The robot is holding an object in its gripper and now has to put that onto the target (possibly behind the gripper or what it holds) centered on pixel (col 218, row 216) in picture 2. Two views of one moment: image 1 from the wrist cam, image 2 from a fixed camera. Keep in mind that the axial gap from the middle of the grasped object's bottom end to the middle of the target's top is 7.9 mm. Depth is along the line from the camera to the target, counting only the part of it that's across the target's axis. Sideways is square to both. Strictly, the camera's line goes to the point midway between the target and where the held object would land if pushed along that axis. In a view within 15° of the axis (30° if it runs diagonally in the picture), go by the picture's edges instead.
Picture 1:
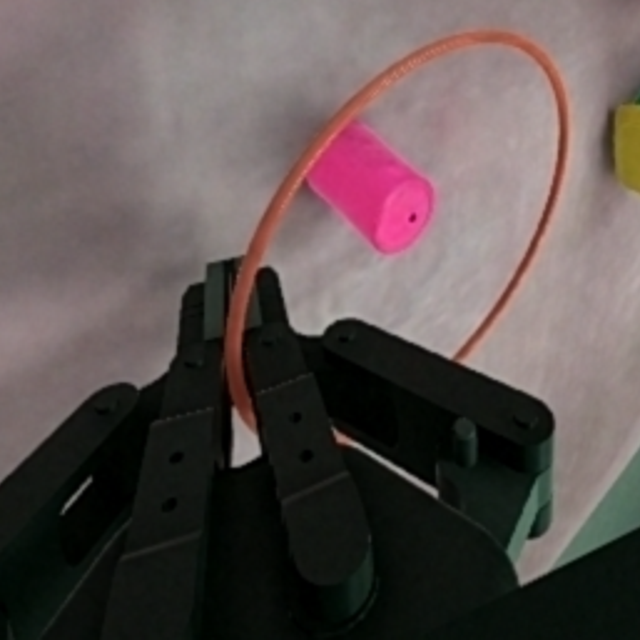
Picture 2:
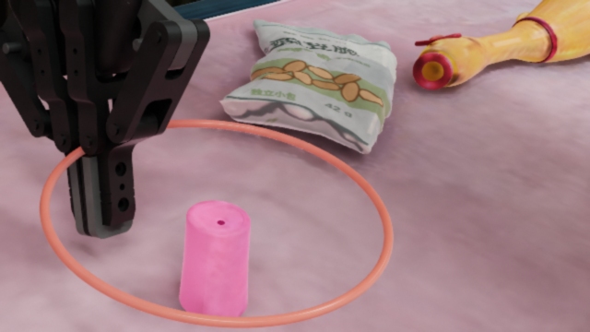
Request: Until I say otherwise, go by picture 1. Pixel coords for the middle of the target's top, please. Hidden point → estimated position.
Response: [405, 216]
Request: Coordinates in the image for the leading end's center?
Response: [433, 237]
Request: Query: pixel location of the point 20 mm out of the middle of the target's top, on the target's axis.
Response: [447, 248]
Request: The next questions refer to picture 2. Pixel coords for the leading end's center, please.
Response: [220, 211]
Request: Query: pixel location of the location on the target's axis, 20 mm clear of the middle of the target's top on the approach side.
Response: [224, 176]
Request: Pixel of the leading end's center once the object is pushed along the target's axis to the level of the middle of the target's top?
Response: [218, 227]
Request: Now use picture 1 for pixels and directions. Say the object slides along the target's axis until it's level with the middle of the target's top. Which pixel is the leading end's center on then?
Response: [417, 225]
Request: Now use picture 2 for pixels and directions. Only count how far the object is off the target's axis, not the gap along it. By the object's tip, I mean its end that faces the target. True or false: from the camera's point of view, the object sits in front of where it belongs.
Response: True
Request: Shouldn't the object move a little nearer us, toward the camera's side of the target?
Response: No
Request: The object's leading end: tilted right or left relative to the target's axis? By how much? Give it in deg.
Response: Right, 1 degree
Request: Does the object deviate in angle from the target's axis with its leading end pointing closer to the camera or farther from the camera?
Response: Farther
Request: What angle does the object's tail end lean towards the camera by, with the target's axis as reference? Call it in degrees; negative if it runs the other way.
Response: 3
